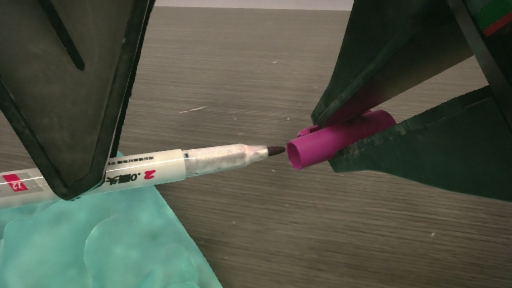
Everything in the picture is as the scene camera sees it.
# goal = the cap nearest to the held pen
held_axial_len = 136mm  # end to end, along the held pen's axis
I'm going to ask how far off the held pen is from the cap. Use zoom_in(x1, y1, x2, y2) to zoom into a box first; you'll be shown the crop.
zoom_in(210, 100, 320, 210)
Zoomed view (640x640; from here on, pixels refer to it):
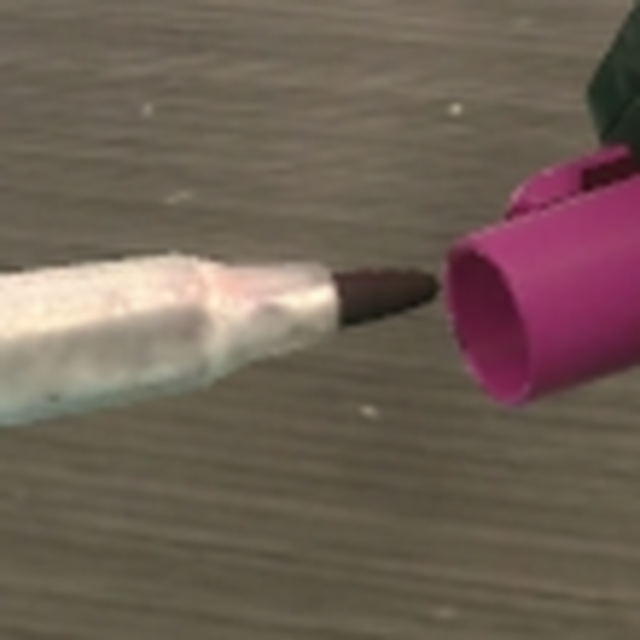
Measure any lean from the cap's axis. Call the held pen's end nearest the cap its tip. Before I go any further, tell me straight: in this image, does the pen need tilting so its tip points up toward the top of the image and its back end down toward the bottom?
Yes
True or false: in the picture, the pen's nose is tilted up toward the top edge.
False
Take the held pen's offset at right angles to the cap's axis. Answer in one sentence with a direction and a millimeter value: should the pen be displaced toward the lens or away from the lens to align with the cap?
It should be displaced 2 mm toward the lens.
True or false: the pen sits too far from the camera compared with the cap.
True
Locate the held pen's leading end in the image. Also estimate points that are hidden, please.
x=438, y=284
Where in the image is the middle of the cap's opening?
x=486, y=324
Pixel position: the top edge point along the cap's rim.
x=461, y=252
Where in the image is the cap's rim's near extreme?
x=517, y=314
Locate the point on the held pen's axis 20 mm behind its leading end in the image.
x=124, y=331
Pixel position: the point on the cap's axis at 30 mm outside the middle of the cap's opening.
x=22, y=487
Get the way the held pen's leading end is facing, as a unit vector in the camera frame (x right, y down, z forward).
[0.93, -0.13, 0.34]
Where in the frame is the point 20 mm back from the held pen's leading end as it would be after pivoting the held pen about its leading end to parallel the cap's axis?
x=136, y=387
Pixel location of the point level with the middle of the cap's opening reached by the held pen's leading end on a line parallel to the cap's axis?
x=459, y=277
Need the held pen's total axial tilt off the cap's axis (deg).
9 degrees
